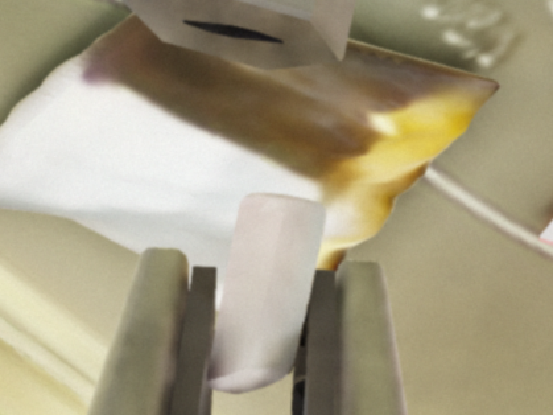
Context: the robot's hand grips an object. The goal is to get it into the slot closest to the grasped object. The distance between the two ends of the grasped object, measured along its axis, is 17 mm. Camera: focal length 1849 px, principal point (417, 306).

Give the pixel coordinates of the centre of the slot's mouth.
(232, 31)

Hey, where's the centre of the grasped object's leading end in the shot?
(286, 194)

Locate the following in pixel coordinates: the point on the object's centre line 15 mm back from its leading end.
(248, 371)

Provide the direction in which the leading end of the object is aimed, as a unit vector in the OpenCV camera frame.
[0.18, -0.95, 0.25]

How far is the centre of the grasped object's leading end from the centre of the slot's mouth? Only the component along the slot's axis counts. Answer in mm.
11.5 mm

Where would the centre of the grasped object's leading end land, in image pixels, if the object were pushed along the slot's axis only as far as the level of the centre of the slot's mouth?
(315, 61)

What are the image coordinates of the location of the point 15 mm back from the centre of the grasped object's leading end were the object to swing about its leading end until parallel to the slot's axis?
(247, 374)

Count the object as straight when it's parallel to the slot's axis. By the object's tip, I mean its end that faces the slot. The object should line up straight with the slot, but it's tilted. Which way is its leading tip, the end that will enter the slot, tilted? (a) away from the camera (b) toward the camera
a

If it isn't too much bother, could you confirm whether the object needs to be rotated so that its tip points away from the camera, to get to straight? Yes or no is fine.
No

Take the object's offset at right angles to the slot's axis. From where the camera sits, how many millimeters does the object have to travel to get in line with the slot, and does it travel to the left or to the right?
7.0 mm, to the left

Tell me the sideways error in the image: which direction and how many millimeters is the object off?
Right, 7.0 mm

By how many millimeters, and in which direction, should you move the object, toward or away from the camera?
2.9 mm toward the camera
